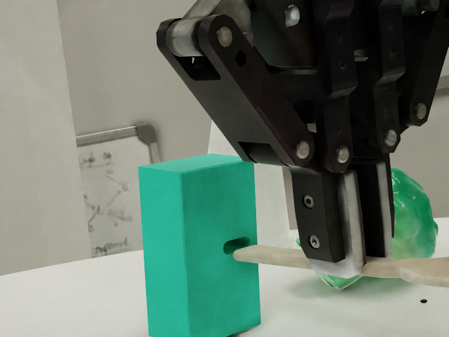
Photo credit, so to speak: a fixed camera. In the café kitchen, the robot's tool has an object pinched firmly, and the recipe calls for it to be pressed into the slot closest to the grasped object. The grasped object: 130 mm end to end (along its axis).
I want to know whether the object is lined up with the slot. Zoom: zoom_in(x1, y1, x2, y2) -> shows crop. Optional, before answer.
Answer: zoom_in(200, 170, 350, 320)
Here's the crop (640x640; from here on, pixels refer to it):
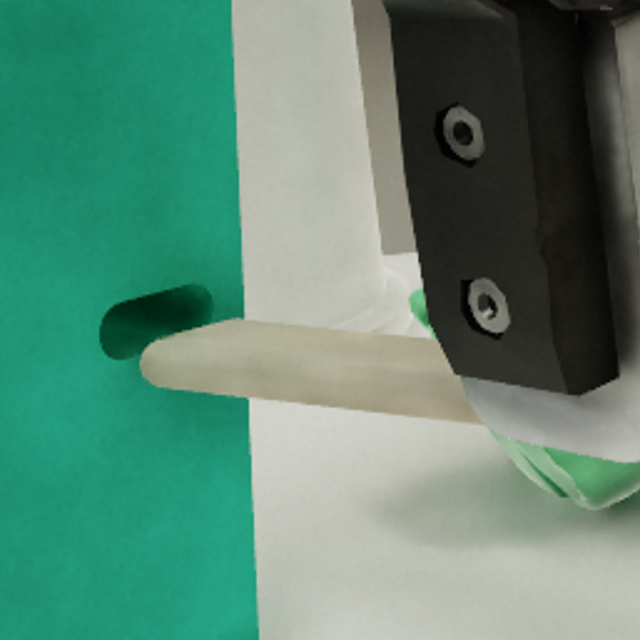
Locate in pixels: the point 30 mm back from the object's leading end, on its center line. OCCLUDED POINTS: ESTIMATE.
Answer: [417, 373]
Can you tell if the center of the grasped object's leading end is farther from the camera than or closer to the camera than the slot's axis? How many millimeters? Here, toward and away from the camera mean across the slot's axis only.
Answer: farther, 3.2 mm
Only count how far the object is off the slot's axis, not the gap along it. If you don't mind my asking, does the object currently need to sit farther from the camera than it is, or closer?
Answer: closer
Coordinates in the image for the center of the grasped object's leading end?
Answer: [191, 352]
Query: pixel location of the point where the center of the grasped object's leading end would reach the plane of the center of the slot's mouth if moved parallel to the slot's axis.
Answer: [176, 348]
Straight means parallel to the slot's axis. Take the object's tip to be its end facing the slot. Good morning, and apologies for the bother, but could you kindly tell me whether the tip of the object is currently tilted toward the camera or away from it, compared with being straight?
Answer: Away
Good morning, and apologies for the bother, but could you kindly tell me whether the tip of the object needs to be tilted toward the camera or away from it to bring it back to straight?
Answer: Toward
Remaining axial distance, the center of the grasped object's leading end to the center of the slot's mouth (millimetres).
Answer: 2.1 mm
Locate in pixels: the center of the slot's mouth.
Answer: [157, 321]
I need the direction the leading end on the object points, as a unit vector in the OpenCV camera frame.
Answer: [-0.65, 0.00, 0.76]
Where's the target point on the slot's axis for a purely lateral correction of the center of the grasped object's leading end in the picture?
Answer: [172, 324]
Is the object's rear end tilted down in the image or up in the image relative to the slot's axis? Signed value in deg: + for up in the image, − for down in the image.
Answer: +4.5
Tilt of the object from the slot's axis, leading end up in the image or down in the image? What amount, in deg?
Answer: down, 4.5 deg
